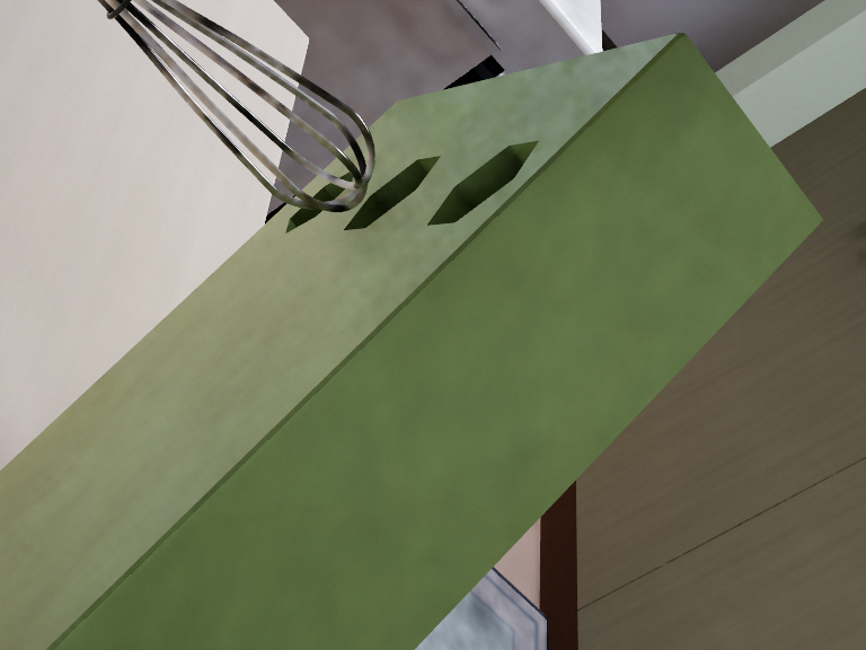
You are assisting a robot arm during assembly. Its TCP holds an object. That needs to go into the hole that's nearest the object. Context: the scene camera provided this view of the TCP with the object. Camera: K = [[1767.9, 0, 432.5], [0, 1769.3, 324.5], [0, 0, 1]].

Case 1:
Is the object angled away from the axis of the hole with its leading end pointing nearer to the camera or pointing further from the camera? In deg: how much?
Further, 7°

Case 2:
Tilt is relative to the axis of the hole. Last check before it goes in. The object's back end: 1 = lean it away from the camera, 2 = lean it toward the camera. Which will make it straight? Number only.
1

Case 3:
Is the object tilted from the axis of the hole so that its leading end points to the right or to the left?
Right

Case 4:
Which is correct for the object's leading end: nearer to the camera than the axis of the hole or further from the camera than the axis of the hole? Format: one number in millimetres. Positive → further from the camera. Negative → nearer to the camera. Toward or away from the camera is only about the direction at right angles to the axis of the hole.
-0.4
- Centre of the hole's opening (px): (391, 193)
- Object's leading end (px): (364, 195)
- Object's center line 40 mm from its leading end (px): (168, 31)
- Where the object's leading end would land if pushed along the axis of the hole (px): (375, 207)
